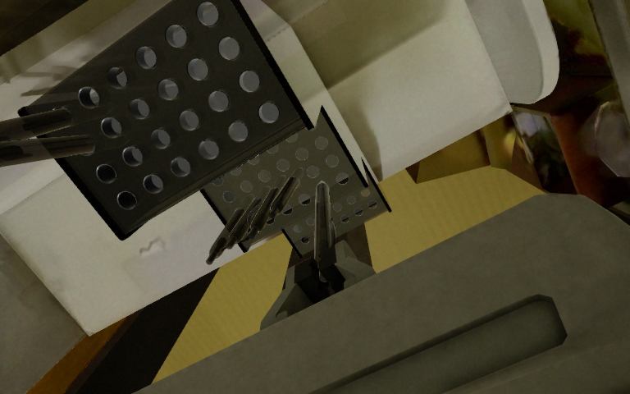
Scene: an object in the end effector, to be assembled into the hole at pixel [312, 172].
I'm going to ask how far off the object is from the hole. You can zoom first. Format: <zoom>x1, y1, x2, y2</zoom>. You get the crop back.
<zoom>290, 120, 390, 220</zoom>
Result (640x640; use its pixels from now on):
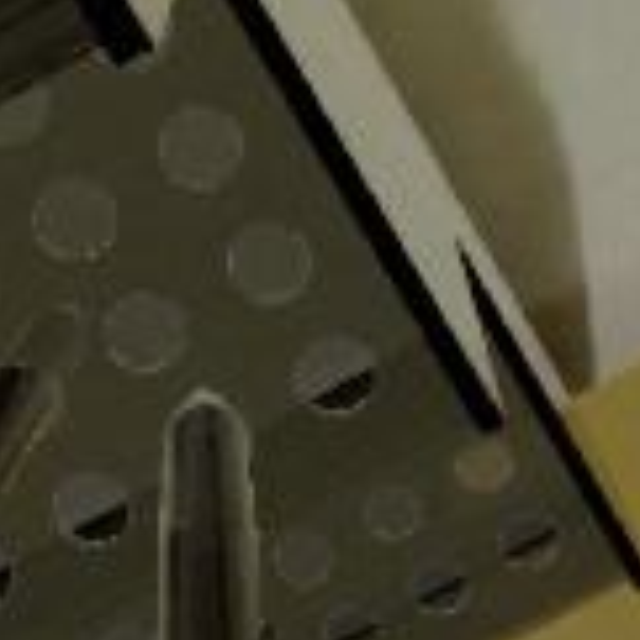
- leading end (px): x=204, y=401
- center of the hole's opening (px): x=144, y=335
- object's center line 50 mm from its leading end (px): x=208, y=548
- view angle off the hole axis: 15 degrees
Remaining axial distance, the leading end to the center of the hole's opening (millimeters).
Unclear from nearly end-on: roughly 32 to 69 mm. A look from the side would settle it.
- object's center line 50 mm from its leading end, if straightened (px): x=189, y=525
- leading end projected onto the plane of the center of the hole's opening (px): x=213, y=330
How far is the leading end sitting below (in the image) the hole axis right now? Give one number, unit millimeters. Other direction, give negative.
-0.9
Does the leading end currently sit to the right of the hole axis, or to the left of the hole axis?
right
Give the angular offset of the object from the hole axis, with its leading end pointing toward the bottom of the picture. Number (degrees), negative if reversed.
-3
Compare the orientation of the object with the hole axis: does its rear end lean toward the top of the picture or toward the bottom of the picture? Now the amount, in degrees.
down, 3 degrees
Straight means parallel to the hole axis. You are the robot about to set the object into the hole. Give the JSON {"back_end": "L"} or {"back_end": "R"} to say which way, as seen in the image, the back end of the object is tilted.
{"back_end": "R"}
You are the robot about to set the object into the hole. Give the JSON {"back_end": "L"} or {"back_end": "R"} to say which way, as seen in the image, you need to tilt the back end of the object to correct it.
{"back_end": "L"}
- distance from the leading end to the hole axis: 9.9 mm
